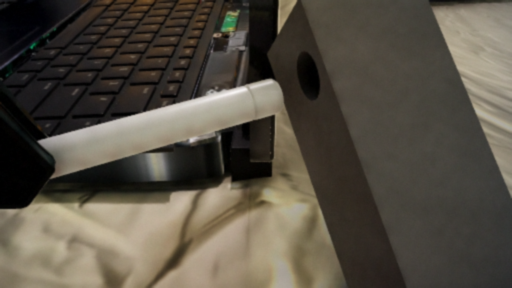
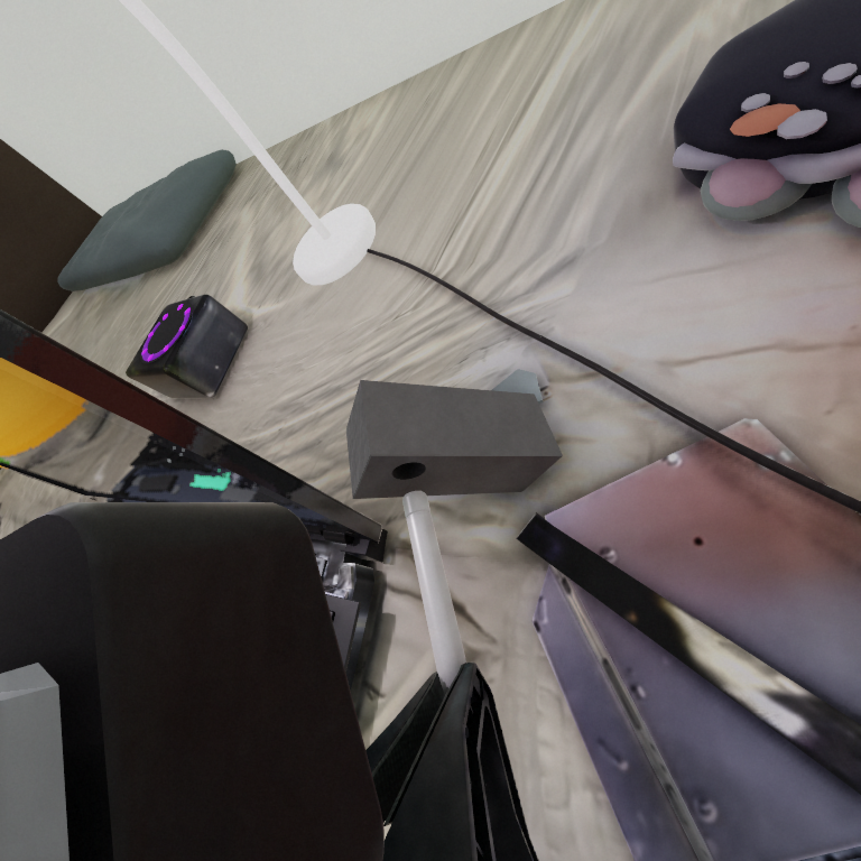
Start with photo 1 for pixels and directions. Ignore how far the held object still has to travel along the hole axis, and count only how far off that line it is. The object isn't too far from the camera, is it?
Yes, it is.
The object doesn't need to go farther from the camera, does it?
No, it doesn't.
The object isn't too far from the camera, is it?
Yes, it is.
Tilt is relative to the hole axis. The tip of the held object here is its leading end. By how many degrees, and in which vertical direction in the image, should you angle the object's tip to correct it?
2° down
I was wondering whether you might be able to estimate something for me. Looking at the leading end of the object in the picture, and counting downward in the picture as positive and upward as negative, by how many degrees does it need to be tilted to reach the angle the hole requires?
+2°
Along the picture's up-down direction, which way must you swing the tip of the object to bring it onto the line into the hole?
Downward
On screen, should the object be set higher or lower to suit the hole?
higher
